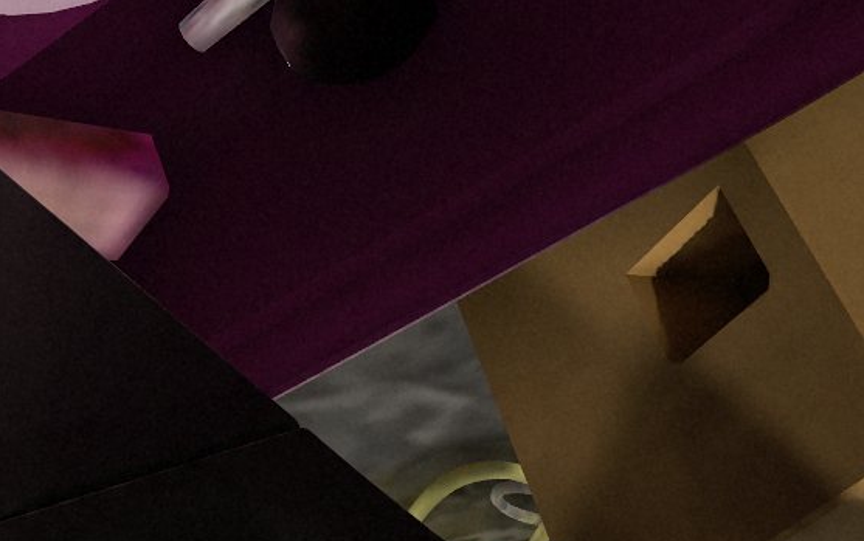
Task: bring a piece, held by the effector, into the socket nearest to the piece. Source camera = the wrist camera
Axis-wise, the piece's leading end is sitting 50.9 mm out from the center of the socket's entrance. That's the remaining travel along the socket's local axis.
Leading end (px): (132, 200)
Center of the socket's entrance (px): (695, 278)
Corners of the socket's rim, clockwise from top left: (625, 274), (718, 184), (775, 283), (673, 370)
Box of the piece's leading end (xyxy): [95, 134, 171, 265]
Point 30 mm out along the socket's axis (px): (377, 253)
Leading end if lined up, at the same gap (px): (116, 232)
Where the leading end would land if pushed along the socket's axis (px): (719, 252)

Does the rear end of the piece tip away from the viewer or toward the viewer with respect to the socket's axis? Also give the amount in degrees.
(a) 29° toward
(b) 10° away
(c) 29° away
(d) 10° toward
d

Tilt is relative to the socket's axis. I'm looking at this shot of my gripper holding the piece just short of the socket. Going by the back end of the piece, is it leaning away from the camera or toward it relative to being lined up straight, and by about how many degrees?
Toward the camera, 10°

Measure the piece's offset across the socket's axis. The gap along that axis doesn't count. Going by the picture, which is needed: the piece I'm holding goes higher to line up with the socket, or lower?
lower

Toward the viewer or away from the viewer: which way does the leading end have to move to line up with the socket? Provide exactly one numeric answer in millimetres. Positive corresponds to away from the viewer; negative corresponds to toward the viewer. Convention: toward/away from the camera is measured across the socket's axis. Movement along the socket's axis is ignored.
+2

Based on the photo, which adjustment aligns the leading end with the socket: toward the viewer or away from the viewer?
Away

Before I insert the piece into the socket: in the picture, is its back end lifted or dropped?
Lifted

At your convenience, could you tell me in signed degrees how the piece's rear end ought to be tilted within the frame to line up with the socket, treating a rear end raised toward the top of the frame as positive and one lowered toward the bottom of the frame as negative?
-2°
